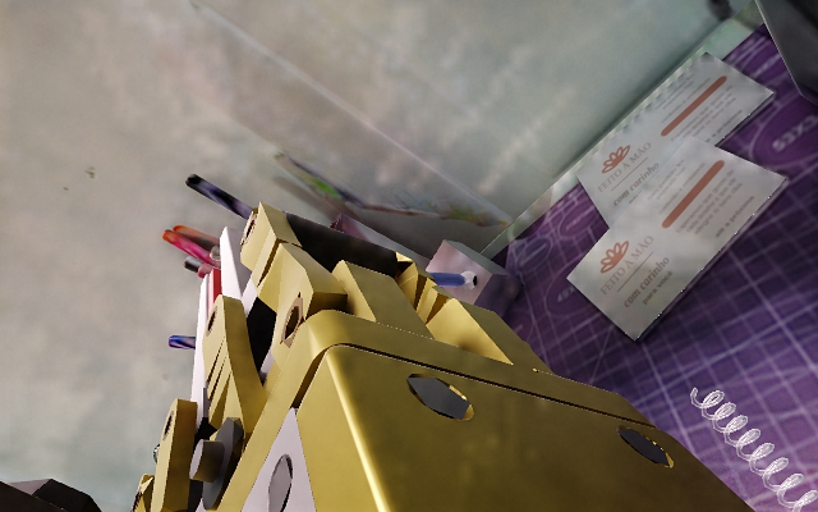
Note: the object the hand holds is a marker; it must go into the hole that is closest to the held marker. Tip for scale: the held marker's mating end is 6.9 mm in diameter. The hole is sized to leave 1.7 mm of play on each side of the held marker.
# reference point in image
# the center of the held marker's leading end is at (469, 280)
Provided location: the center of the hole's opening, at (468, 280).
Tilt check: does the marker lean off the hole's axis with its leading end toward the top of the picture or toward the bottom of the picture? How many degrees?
0°
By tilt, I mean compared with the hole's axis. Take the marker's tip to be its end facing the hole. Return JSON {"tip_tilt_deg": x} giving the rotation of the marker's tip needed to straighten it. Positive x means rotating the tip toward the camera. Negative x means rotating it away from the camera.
{"tip_tilt_deg": -5}
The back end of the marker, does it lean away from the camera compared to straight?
Yes
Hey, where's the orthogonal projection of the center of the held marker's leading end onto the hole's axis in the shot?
(466, 280)
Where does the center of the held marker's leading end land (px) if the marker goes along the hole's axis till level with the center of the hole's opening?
(470, 280)
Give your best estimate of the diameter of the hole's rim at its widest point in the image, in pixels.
19
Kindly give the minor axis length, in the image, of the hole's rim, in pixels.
18
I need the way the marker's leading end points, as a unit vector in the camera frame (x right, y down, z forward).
[0.53, 0.06, 0.85]
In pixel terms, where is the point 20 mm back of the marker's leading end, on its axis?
(452, 280)
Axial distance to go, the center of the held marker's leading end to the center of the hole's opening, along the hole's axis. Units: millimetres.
2.1 mm
